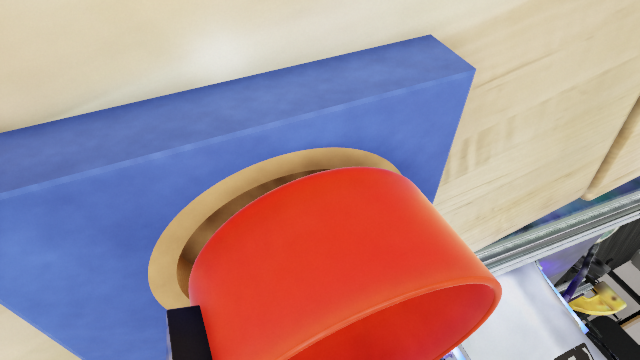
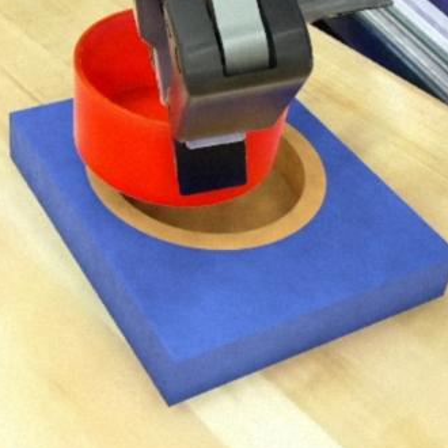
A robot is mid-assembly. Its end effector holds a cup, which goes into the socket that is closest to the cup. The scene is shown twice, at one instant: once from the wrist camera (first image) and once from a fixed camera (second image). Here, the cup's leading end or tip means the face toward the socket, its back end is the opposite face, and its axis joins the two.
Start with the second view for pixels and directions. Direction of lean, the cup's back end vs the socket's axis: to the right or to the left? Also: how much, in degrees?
0°

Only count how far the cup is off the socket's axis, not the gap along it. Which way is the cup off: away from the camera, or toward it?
toward

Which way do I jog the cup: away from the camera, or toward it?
away

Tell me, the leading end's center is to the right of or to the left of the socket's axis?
left

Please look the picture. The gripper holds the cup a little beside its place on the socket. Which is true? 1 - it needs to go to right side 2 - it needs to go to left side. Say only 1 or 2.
1

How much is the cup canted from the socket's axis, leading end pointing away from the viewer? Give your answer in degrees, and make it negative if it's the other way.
0

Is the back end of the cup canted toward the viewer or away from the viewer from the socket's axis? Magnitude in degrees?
0°
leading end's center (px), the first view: [312, 252]
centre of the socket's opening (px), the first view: [292, 251]
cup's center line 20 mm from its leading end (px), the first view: [340, 313]
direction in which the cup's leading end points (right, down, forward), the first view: [-0.38, -0.68, 0.63]
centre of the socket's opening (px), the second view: [206, 164]
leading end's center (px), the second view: [174, 144]
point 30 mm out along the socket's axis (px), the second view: [216, 97]
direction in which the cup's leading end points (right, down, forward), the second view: [-0.10, 0.77, 0.63]
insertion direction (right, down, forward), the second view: [-0.09, 0.77, 0.63]
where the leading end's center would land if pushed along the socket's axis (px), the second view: [171, 166]
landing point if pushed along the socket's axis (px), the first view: [300, 225]
